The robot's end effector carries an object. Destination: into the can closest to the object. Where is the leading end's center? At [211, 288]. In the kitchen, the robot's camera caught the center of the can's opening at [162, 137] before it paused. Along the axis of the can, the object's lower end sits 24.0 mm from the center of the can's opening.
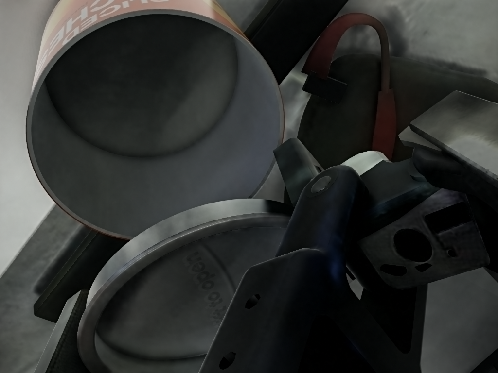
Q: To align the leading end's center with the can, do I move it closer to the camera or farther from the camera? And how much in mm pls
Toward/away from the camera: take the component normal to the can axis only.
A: 31.3 mm closer

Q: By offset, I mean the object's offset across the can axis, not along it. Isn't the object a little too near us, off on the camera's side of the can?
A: No

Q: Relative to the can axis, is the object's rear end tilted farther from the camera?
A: yes

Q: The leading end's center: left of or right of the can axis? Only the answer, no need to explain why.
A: right

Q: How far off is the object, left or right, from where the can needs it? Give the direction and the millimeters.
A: 2.0 mm right

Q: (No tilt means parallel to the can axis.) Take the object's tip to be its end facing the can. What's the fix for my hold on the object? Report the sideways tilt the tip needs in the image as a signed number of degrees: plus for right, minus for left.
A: 4°

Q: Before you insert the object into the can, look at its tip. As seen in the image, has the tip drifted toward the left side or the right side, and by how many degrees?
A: The left side, 4 degrees
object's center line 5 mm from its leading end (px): [217, 304]
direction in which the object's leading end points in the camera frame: [-0.34, -0.66, 0.67]
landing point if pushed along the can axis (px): [195, 231]
